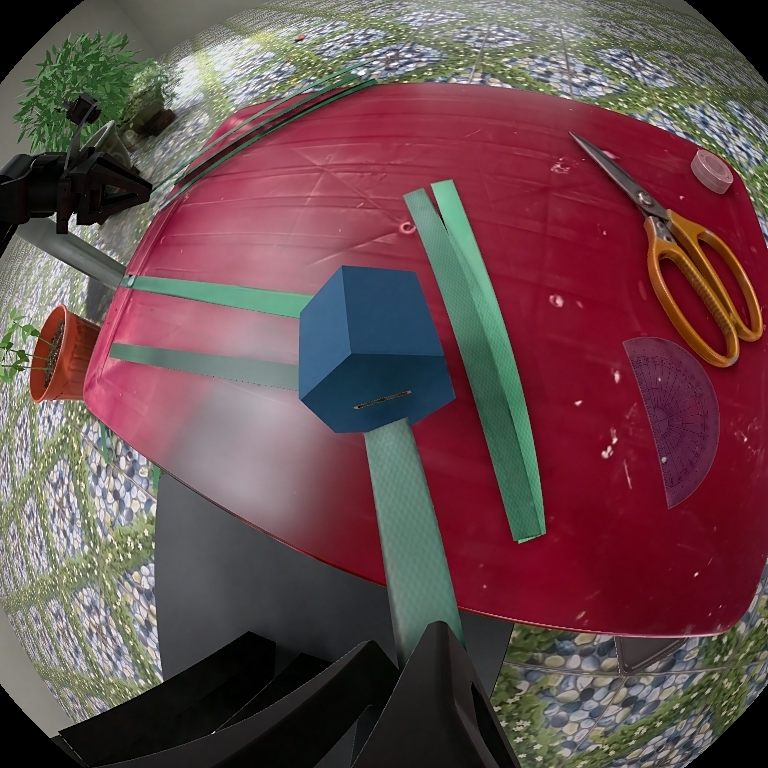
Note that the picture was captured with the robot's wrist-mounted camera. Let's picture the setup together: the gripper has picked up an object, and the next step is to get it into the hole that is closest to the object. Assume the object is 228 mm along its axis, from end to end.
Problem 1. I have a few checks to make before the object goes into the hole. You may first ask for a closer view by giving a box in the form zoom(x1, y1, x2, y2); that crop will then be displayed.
zoom(190, 350, 470, 630)
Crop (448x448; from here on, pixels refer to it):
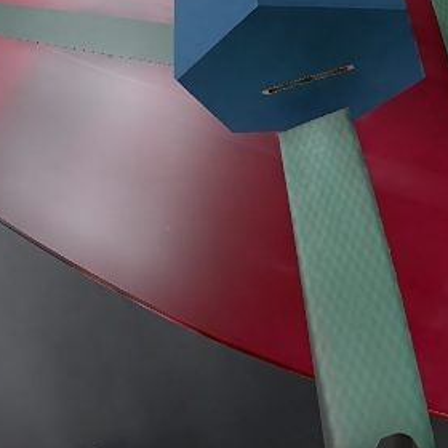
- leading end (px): (313, 119)
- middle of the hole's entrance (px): (307, 79)
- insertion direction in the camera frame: [-0.15, -0.82, 0.56]
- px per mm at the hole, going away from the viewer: 2.5
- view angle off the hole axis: 59°
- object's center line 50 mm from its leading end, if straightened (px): (355, 361)

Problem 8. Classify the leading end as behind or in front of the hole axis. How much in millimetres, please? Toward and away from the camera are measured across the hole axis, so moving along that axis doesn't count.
behind, 7 mm

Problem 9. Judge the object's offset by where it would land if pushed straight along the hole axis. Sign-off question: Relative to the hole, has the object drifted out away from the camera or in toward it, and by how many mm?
Out away from the camera, 7 mm

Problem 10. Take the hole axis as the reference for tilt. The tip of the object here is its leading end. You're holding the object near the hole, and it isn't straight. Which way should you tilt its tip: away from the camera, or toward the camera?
toward

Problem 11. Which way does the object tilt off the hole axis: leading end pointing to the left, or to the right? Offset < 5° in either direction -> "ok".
ok
